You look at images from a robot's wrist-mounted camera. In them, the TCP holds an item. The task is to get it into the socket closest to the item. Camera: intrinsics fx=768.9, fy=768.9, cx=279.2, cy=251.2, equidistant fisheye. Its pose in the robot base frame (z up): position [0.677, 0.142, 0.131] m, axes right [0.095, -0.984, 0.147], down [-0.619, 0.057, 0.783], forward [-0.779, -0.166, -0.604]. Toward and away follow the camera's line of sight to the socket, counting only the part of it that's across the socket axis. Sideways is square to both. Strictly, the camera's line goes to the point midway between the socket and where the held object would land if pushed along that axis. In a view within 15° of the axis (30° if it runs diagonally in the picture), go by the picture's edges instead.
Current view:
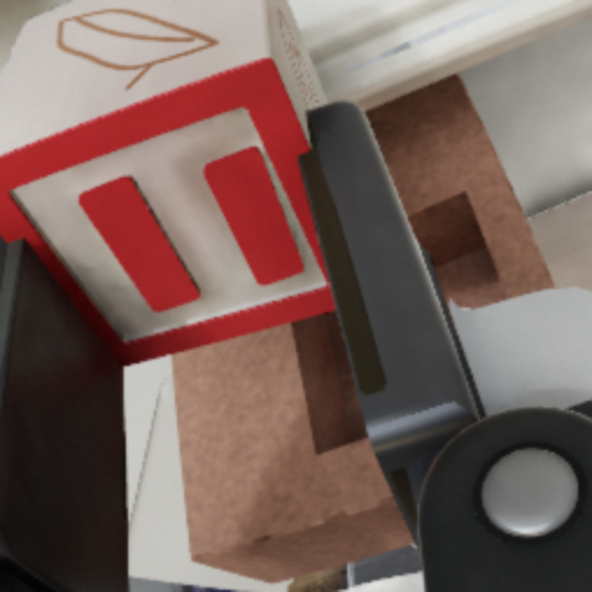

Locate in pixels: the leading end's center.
[233, 241]
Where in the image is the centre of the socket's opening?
[395, 318]
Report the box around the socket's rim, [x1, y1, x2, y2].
[281, 190, 534, 455]
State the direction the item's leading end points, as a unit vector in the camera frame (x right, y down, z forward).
[0.33, 0.67, 0.67]
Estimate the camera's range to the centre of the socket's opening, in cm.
12.1 cm
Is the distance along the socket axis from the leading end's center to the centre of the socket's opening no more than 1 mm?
No
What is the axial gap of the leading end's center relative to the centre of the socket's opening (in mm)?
37.6
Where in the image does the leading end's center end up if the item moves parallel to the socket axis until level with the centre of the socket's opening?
[356, 360]
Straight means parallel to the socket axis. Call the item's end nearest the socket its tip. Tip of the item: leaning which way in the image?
Left
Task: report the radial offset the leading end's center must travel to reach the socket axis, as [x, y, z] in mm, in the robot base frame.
[4.3, -6.5, -4.5]
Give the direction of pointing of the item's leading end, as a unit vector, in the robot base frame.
[-0.90, -0.40, 0.17]
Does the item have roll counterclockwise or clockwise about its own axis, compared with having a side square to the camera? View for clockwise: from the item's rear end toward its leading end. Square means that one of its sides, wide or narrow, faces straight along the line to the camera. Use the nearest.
Clockwise
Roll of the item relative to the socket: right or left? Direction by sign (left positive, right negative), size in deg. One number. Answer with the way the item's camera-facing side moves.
1.4
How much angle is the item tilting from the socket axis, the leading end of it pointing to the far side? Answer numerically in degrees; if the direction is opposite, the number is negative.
-4.9
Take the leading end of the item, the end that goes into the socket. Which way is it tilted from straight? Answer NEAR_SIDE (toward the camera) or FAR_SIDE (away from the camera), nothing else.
NEAR_SIDE
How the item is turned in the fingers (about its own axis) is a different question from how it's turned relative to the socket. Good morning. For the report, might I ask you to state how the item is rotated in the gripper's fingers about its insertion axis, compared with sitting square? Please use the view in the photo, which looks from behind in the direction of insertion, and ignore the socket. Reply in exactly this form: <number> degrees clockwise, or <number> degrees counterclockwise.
4.6 degrees clockwise
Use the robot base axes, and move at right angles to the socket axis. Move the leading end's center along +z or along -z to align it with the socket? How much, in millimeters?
4.5 mm -z
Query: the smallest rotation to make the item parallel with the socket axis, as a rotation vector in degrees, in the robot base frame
[5, -8, 10]
